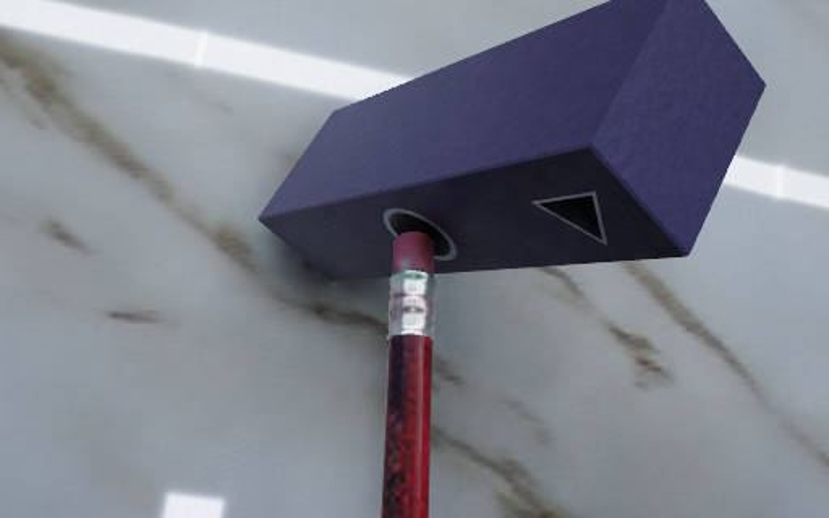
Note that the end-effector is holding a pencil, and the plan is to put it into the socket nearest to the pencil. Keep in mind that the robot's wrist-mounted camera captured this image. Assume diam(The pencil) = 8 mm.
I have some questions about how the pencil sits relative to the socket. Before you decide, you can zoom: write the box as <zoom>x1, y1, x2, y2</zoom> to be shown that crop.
<zoom>250, 180, 520, 450</zoom>
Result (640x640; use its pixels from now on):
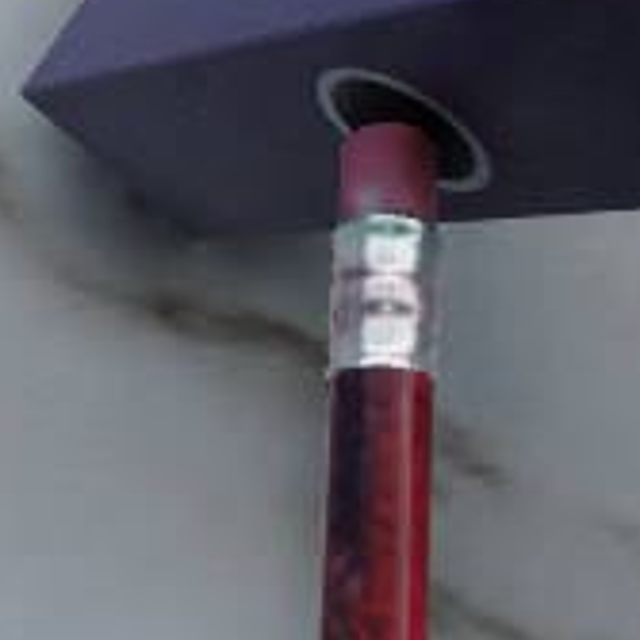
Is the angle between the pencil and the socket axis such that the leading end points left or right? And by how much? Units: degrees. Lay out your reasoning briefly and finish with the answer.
Leading end at (390, 139)
30 mm back along its center line: (377, 529)
If it were straight, that would be at (184, 476)
The difference has a component of 190.7 px right
At about 14.41 px/mm, that's 190.7 / 14.41 = 13.2 mm
Its rear end leans asin(13.2 / 30) = 26° that way, so its leading end points left
Answer: 26° left
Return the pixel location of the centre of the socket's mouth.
(402, 130)
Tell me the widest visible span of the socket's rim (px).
166
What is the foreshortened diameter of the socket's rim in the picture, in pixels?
67
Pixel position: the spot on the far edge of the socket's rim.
(385, 158)
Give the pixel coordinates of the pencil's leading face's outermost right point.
(436, 146)
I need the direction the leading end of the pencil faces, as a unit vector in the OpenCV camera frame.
[0.03, -0.91, 0.42]
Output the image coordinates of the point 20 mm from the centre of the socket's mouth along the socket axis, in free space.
(272, 345)
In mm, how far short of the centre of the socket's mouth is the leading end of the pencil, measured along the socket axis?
2.1 mm
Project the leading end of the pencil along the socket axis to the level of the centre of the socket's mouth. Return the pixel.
(403, 118)
